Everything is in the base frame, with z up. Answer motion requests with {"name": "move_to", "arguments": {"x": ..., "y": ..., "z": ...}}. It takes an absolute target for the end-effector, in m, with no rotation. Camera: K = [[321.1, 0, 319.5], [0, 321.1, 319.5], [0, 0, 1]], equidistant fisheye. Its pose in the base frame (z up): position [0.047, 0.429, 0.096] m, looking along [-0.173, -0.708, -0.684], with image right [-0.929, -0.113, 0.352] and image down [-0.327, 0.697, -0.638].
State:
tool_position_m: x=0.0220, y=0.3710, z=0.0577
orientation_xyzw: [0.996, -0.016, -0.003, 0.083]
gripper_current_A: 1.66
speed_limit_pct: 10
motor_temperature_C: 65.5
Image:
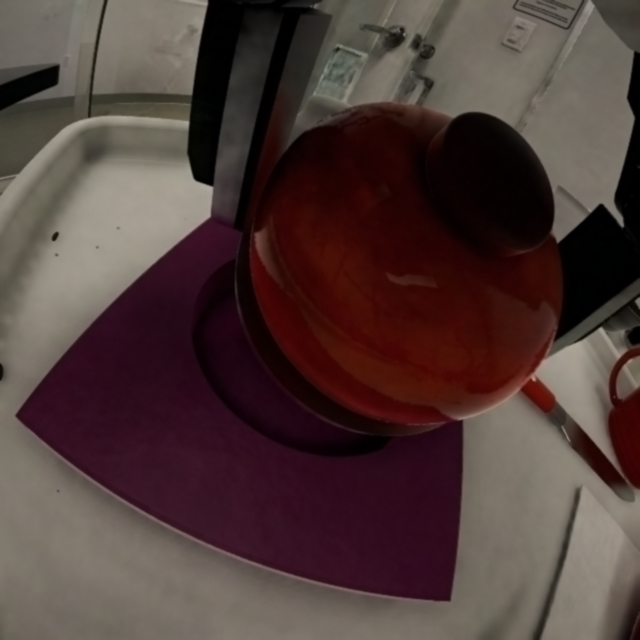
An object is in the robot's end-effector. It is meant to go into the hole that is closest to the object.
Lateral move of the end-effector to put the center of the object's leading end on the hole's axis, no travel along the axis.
{"name": "move_to", "arguments": {"x": 0.0294, "y": 0.3700, "z": 0.0577}}
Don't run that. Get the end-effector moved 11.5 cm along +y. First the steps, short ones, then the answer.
Now at x=0.0220, y=0.3710, z=0.0577
Move by x=0.0000, y=0.1150, z=0.0000
x: 0.0220 + 0.0000 = 0.0220
y: 0.3710 + 0.1150 = 0.4860
z: 0.0577 + 0.0000 = 0.0577
Answer: {"name": "move_to", "arguments": {"x": 0.0220, "y": 0.4860, "z": 0.0577}}
